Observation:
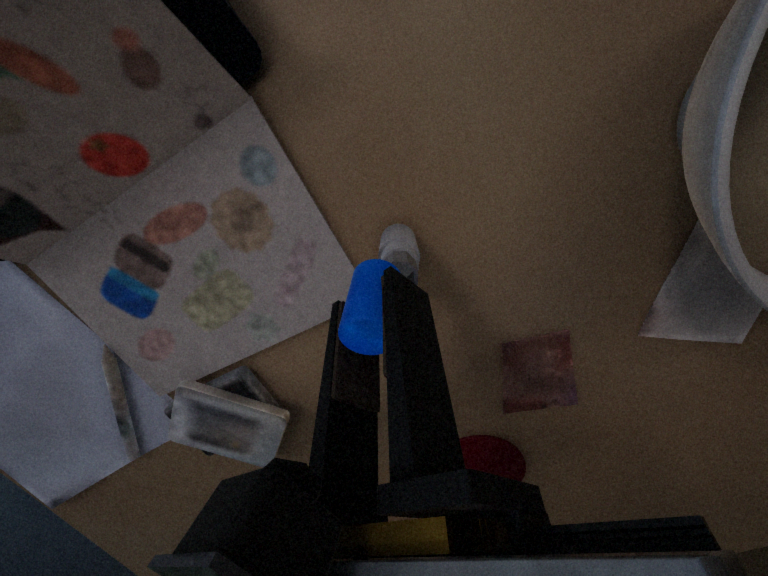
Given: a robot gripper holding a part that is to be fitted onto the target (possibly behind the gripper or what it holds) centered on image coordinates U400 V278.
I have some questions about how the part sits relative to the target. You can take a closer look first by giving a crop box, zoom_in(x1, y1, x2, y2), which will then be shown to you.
zoom_in(280, 210, 430, 360)
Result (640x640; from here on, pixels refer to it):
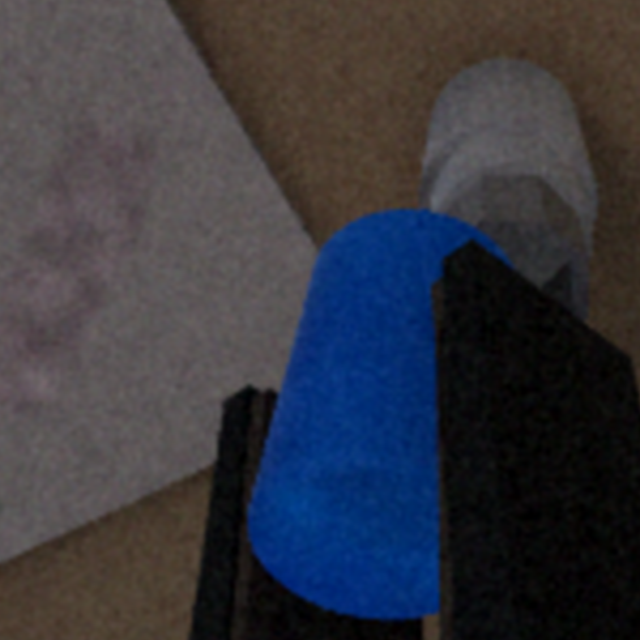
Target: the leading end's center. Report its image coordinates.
[416, 292]
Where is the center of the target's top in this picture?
[513, 292]
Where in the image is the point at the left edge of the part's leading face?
[312, 284]
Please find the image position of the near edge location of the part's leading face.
[413, 207]
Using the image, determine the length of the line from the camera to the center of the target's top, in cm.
15.8 cm
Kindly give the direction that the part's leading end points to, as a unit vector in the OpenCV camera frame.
[0.10, -0.67, 0.74]
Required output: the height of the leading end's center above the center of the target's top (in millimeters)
5 mm
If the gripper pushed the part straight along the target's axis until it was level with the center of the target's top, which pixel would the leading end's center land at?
[418, 277]
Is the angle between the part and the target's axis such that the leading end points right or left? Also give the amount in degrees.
right, 3.9 degrees
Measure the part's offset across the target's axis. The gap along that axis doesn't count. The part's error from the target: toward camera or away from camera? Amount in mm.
Toward camera, 1 mm.
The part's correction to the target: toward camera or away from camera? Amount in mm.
Away from camera, 1 mm.
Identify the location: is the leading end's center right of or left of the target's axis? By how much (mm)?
left, 11 mm
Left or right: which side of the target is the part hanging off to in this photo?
left
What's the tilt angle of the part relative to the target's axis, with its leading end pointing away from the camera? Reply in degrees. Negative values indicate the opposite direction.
-20.3
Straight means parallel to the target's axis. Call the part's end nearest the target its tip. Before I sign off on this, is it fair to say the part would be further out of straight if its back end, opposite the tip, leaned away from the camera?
Yes
